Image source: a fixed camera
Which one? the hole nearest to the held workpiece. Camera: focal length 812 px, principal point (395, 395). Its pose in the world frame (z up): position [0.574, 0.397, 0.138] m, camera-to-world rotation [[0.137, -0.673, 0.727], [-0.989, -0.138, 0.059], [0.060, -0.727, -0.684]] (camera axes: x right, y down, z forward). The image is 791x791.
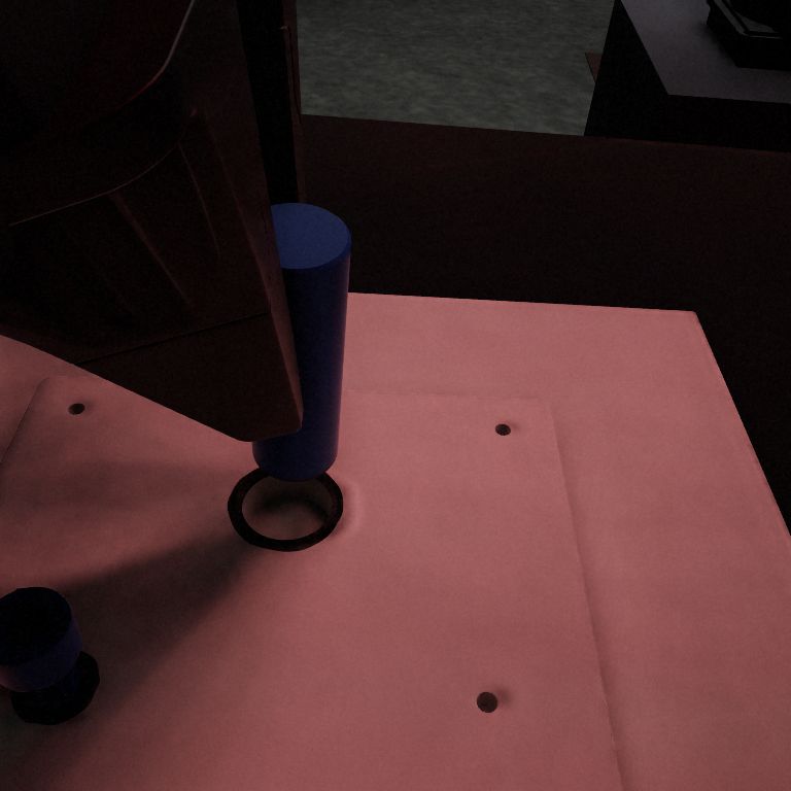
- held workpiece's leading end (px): (295, 448)
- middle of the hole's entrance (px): (287, 503)
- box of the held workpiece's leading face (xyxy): [252, 416, 337, 483]
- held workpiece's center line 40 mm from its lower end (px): (295, 285)
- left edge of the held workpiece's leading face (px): (252, 450)
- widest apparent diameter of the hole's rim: 90 px
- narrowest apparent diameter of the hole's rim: 70 px
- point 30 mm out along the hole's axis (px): (281, 388)
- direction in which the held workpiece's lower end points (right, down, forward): [-0.09, 0.66, 0.75]
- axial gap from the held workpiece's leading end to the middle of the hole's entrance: 11.2 mm
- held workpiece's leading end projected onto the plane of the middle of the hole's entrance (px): (296, 487)

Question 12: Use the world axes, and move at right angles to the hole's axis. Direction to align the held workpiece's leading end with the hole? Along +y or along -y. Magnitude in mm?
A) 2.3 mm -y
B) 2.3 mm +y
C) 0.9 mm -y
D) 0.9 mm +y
D

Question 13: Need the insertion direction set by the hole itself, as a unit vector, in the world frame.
[0.00, 0.00, -1.00]

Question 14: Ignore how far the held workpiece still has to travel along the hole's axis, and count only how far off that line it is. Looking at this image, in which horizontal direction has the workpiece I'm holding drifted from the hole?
To the right.

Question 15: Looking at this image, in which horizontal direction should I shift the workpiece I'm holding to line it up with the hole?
To the left.

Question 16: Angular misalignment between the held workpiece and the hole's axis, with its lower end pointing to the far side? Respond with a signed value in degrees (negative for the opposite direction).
6

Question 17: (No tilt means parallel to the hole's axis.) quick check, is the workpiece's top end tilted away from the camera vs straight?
no

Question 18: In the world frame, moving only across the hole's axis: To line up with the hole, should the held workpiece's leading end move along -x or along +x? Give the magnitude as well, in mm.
-x, 4.1 mm

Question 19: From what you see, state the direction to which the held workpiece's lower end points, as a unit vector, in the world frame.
[0.09, 0.04, -0.99]

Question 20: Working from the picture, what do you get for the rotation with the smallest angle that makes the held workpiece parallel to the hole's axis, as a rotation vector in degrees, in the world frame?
[-3, 5, 0]

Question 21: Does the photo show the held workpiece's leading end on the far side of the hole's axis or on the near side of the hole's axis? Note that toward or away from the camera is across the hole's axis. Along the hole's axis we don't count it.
far side

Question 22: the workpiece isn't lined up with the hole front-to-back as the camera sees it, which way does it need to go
forward, toward the camera
